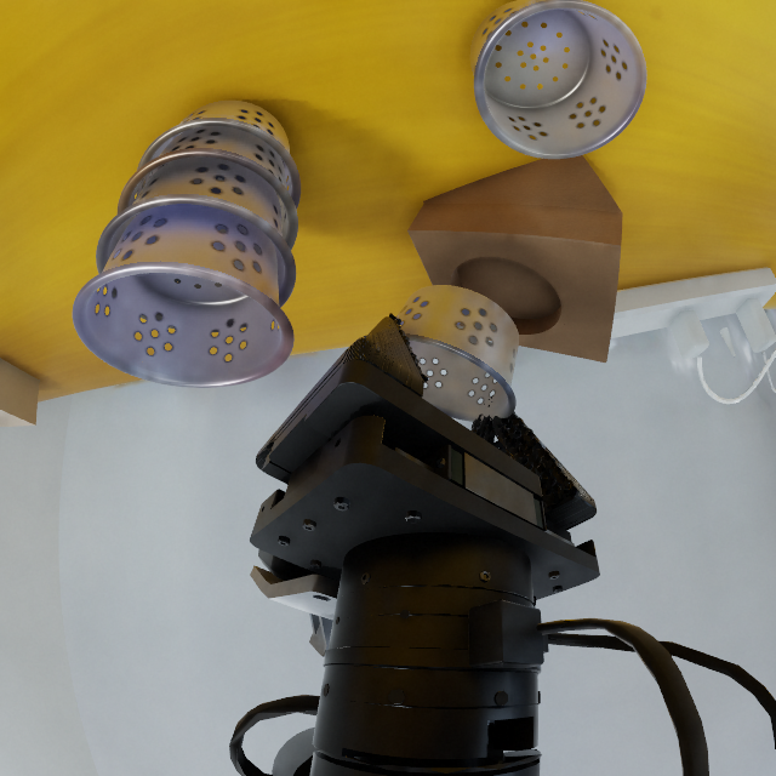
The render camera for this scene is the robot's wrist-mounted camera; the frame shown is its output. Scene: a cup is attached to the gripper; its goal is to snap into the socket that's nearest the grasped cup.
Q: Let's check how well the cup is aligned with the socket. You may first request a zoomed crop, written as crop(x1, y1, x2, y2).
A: crop(340, 100, 660, 420)
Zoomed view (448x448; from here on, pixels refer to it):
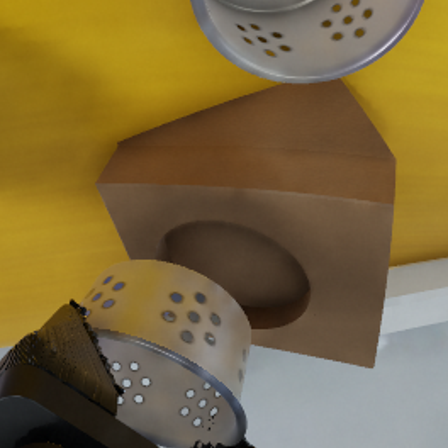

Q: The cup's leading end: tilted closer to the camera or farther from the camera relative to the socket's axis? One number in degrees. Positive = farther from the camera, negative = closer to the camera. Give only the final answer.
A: 1

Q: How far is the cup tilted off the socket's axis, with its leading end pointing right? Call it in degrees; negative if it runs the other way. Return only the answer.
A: -1

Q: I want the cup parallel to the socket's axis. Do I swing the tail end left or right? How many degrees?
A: left, 1 degree

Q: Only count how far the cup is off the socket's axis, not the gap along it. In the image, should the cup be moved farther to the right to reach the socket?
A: Yes

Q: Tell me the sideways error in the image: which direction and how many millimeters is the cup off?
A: Left, 16 mm

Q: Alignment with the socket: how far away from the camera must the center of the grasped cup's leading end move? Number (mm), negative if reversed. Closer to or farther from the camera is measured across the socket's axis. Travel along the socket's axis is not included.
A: 12

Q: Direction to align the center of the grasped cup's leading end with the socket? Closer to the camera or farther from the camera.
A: farther

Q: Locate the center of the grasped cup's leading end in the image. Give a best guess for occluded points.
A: [172, 314]

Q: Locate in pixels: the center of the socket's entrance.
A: [231, 279]

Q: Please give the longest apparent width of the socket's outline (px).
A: 162 px

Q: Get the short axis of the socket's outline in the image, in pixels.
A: 98 px

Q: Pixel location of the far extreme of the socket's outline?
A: [213, 319]

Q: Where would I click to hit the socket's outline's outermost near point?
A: [253, 229]

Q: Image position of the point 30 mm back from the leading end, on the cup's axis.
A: [143, 384]

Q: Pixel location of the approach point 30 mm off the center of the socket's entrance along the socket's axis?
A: [210, 338]

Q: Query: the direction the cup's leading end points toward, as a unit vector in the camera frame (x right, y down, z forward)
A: [0.40, -0.85, 0.34]

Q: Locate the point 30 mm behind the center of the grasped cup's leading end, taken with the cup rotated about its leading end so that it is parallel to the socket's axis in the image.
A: [142, 384]

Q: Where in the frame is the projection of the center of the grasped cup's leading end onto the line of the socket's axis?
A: [207, 346]
